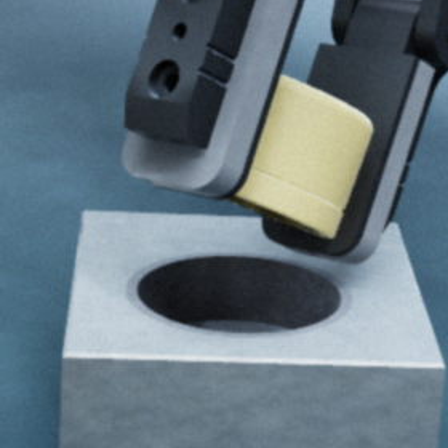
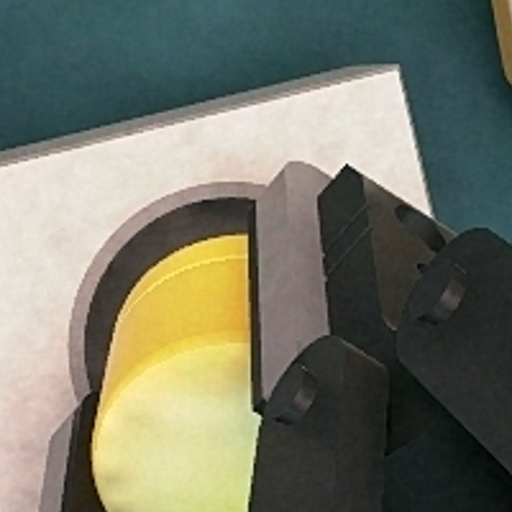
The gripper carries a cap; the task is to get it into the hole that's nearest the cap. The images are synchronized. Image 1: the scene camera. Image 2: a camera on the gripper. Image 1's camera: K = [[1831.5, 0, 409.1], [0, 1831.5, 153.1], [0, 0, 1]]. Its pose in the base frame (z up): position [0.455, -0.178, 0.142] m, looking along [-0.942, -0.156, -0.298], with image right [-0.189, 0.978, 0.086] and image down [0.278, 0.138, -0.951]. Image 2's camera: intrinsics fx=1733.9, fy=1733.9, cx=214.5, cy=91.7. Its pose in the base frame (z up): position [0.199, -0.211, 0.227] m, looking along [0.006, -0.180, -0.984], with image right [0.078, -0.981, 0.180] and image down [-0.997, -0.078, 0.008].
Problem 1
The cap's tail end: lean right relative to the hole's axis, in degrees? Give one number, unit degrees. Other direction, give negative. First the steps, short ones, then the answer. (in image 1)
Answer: Leading end at [245, 203]
20 mm back along its center line: [290, 94]
If it were straight, that would be at [252, 90]
The difference has a component of 38.1 px right
At about 5.97 px/mm, that's 38.1 / 5.97 = 6.4 mm
Its tail end leans asin(6.4 / 20) = 19° that way, so its leading end points left
So: 19
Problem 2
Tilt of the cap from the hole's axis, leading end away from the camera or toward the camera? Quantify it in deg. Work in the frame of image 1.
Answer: Toward, 22 degrees
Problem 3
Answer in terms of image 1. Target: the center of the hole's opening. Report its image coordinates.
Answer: [239, 292]
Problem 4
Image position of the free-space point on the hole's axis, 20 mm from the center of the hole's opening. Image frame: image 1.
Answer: [246, 182]
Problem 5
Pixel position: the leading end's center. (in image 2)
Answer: [256, 359]
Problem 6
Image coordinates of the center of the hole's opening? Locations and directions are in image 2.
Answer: [229, 342]
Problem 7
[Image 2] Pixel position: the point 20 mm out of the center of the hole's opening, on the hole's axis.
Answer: [263, 370]
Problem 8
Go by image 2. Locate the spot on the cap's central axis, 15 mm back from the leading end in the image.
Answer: [246, 440]
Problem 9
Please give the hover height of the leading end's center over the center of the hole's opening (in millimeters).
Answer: 16.5 mm
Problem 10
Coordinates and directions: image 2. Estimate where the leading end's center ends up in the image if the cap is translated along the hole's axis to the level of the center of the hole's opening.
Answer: [228, 337]
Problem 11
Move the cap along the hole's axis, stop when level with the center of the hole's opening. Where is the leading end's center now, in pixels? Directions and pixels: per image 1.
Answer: [239, 294]
